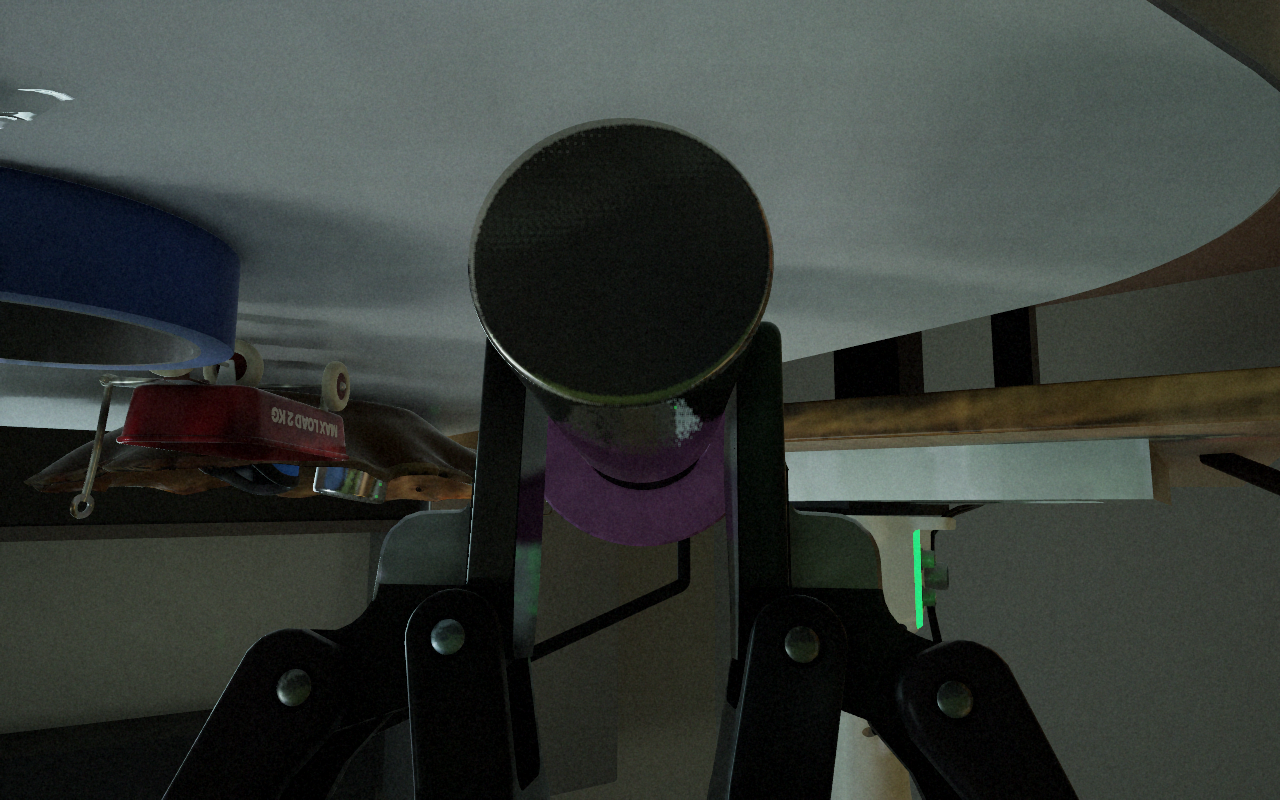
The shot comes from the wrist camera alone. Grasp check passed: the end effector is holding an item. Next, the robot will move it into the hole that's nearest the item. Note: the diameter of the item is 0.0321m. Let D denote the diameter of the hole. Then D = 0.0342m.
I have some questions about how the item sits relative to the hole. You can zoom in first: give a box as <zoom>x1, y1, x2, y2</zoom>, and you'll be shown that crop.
<zoom>470, 190, 830, 550</zoom>
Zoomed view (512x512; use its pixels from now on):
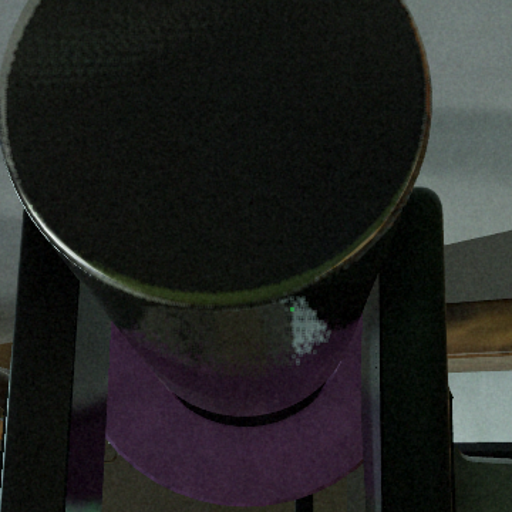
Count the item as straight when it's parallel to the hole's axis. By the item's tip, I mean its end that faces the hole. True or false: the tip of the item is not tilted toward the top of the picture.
True
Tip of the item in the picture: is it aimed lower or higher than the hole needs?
lower
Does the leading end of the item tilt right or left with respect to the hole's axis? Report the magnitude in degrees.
1 degree right
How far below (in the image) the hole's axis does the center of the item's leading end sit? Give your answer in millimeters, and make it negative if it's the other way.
1
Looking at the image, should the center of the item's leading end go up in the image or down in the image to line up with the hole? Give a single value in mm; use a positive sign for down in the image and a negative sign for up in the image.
-1
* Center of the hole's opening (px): (246, 325)
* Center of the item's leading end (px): (243, 304)
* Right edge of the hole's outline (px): (347, 325)
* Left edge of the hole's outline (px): (145, 325)
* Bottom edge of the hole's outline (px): (246, 426)
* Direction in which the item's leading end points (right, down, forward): [0.03, 0.19, 0.98]
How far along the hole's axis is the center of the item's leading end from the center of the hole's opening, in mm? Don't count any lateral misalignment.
Hard to tell from nearly end-on: about 19 to 40 mm. A look from the side would help.
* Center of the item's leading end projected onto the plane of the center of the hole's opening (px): (244, 328)
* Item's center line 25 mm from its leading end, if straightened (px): (242, 276)
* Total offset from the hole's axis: 1 mm
